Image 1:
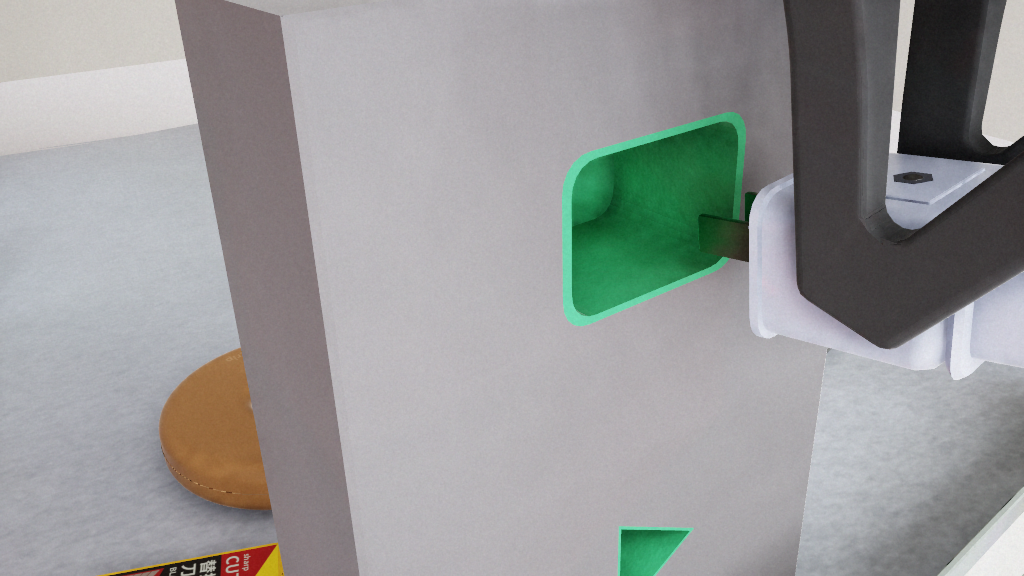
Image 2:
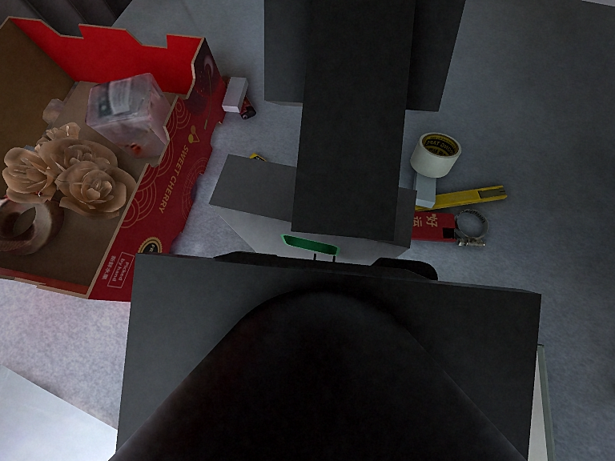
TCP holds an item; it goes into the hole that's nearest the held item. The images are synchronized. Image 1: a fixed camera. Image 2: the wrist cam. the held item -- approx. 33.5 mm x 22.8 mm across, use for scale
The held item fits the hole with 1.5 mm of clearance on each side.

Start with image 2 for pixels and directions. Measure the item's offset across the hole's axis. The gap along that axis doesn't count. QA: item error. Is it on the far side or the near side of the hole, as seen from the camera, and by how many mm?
Far side, 1.7 mm

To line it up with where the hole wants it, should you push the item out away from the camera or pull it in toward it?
Pull in

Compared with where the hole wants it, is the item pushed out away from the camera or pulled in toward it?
Pushed out

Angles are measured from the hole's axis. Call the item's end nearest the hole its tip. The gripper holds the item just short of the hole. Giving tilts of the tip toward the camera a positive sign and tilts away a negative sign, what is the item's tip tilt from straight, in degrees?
-6°

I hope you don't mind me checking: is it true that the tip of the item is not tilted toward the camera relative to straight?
Yes

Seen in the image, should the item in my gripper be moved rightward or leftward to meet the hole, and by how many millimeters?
Leftward, 11.0 mm

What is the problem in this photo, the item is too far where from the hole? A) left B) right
B

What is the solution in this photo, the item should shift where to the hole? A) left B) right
A

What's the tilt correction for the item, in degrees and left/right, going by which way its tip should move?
6° right

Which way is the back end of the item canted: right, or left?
It's canted right.

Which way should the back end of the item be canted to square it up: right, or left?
It should be canted left.
